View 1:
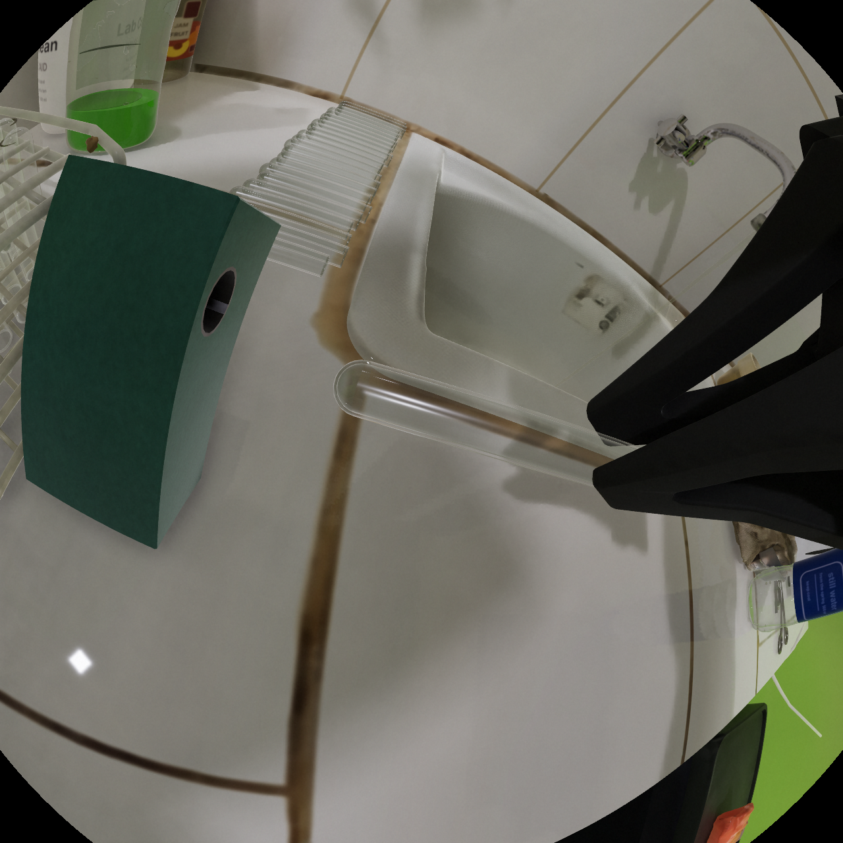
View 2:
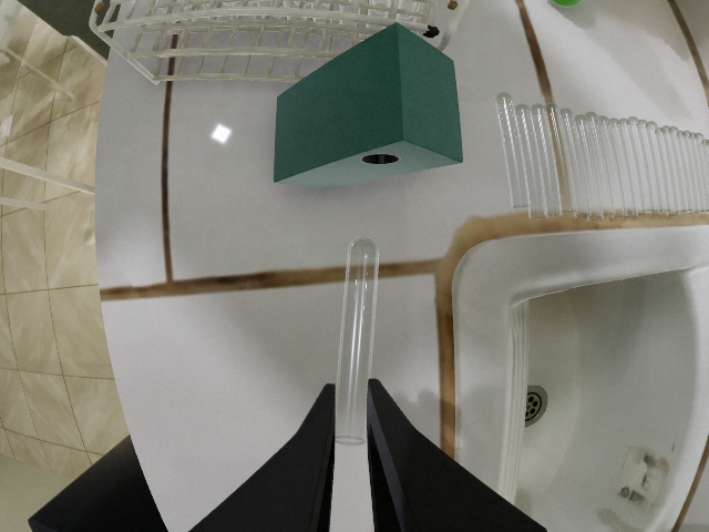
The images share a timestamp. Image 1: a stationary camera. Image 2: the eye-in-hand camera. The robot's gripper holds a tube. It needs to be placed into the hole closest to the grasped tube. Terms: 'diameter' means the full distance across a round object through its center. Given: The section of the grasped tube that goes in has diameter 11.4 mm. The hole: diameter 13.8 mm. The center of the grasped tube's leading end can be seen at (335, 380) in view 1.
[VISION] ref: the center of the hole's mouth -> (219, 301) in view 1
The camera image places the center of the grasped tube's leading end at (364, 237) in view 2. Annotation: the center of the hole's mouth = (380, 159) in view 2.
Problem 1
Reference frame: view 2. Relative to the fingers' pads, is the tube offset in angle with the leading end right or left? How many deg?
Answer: 4.1° right
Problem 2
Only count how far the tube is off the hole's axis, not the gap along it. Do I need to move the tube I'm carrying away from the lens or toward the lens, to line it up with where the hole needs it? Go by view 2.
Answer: I need to move it toward the lens.
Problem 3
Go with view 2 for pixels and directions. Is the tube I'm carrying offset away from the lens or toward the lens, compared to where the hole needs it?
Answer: It's offset away from the lens.
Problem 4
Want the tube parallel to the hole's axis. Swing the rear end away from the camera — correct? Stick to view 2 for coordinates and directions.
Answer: yes
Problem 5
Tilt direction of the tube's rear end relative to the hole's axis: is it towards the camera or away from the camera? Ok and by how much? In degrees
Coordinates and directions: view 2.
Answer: 18.2° towards
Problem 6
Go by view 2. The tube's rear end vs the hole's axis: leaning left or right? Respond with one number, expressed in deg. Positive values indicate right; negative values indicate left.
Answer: -4.0
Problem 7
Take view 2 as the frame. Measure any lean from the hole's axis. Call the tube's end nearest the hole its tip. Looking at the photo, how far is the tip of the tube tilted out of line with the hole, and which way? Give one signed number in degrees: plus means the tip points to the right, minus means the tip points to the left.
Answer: 4.0°
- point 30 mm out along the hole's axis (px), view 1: (350, 354)
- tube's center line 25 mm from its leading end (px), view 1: (456, 416)
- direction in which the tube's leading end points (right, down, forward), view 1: [-0.96, -0.29, 0.01]
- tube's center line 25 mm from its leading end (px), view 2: (359, 305)
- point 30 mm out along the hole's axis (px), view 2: (381, 240)
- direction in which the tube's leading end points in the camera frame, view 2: [0.08, -0.96, 0.28]
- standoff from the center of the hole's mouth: 29 mm
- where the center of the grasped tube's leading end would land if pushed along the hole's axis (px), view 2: (363, 160)
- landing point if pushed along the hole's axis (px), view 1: (205, 328)
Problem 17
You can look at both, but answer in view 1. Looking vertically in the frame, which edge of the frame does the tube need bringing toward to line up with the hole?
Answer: The top edge
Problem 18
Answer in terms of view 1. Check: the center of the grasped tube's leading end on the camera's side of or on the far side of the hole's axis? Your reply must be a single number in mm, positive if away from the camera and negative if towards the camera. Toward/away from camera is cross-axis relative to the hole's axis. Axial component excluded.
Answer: -2
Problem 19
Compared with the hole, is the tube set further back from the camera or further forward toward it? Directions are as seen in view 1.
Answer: Further forward
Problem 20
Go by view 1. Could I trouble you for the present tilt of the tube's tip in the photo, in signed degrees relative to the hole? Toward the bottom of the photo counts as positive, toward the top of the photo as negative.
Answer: +6.0°
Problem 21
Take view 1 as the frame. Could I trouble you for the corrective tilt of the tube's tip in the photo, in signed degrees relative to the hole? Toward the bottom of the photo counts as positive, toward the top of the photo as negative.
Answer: -6.0°
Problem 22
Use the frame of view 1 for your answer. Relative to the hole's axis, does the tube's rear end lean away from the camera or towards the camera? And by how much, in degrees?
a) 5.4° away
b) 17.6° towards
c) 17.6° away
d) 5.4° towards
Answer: b
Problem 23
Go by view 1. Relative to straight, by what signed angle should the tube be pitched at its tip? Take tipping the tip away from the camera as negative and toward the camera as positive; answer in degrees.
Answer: +17.6°
